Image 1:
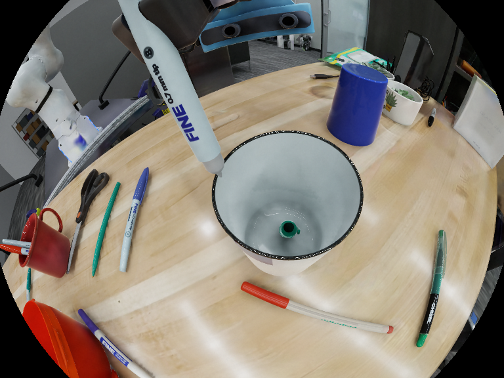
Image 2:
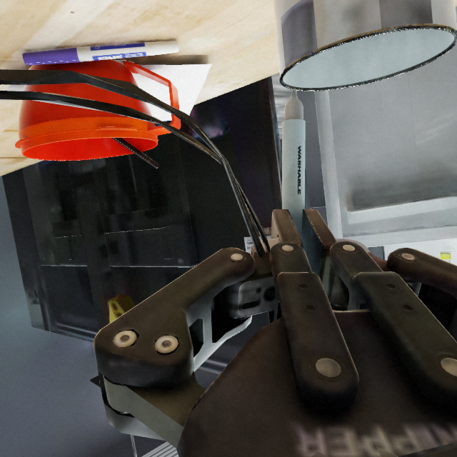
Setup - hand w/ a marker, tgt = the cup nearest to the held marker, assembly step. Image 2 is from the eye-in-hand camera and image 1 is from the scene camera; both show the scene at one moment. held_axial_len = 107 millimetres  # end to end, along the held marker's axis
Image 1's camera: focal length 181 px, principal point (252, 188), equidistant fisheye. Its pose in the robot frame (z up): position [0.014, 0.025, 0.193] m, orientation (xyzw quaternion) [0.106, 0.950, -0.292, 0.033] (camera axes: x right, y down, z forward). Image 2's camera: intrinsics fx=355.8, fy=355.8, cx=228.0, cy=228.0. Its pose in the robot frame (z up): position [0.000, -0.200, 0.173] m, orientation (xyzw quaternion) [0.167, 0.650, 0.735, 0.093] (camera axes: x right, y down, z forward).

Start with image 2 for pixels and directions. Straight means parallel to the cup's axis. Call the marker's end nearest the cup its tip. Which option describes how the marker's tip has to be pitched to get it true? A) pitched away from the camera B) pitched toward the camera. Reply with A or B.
B

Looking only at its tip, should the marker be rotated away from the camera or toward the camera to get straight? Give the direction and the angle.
Toward the camera, 6°

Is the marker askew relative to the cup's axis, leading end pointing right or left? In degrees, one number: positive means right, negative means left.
6

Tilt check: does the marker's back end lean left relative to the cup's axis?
Yes
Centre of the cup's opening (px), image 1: (289, 180)
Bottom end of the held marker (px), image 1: (221, 176)
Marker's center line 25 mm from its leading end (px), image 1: (198, 132)
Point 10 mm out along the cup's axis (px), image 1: (290, 165)
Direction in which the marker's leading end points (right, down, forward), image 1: [0.23, 0.61, 0.76]
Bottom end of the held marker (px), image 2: (293, 89)
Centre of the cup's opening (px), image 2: (361, 66)
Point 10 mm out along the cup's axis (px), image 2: (363, 89)
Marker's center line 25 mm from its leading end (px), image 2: (293, 144)
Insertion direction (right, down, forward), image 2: [-0.12, -0.99, -0.10]
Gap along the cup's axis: 5.2 mm
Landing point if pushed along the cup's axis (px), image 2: (292, 78)
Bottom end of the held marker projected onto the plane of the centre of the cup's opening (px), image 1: (224, 183)

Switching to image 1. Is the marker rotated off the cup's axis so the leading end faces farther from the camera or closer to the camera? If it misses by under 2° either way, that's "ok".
Closer

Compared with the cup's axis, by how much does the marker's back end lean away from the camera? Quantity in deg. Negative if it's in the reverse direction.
6

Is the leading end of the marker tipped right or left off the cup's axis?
Right

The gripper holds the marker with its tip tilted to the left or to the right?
The tip is tilted to the right.
